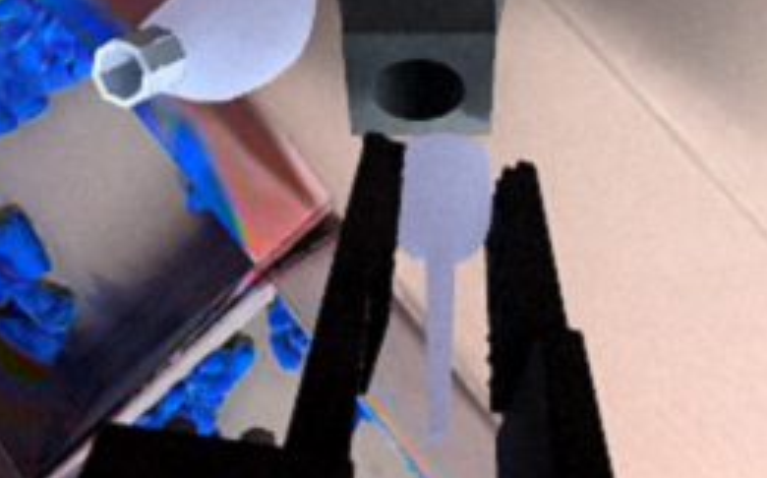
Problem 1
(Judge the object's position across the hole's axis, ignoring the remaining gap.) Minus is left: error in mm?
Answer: 5.0 mm
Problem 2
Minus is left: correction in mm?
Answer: -5.0 mm
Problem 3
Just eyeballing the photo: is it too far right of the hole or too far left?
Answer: It's too far right.
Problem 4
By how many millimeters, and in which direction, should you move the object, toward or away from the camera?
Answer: 2.1 mm away from the camera
